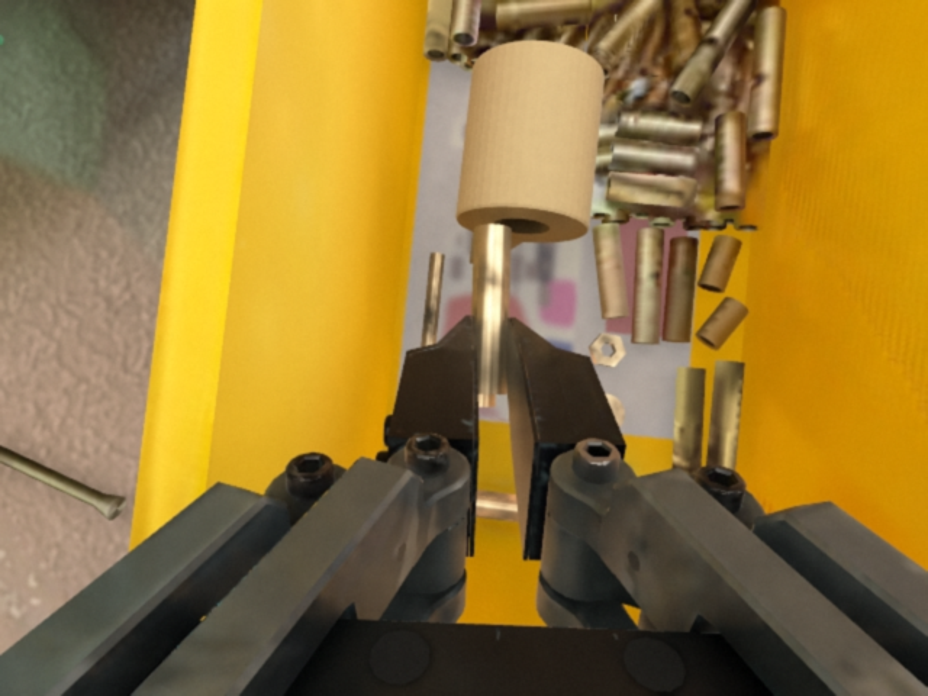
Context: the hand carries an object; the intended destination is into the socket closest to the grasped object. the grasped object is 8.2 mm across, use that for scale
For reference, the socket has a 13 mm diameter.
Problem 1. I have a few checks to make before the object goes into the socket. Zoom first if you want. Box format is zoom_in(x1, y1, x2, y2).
zoom_in(340, 200, 560, 420)
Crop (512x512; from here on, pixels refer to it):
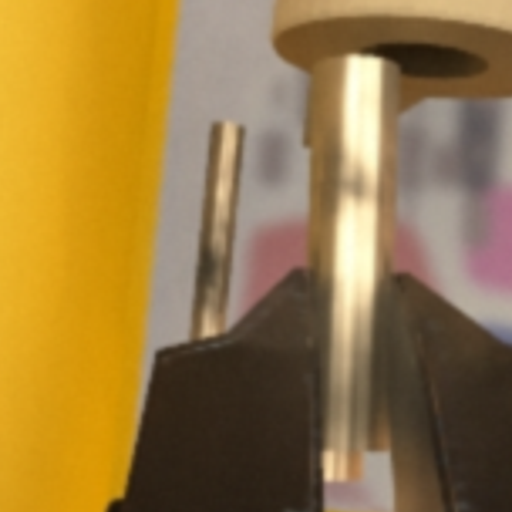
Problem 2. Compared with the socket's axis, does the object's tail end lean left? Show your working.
Leading end at (356, 67)
30 mm back along its center line: (347, 376)
If it were straight, that would be at (322, 375)
The difference has a component of 25.3 px right
At about 10.46 px/mm, that's 25.3 / 10.46 = 2.4 mm
Its tail end leans asin(2.4 / 30) = 5° that way, so its leading end points left
Answer: no
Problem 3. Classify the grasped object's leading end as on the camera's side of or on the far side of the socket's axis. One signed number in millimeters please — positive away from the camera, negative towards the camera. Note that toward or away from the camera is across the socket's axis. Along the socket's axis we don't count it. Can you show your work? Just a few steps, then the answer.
Leading end at (356, 67), socket at (423, 61)
Gap along the axis ≈ 2.4 mm
Pushed straight in, it lands at (358, 43)
Its miss has a component of 12.1 px towards the camera
Scale that way ≈ 2.71 px/mm
Offset = 12.1 / 2.71 = 4.5 mm
Answer: -4.5
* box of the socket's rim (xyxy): [357, 42, 489, 78]
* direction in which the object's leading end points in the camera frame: [0.03, -1.00, 0.06]
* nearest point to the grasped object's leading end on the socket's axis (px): (420, 85)
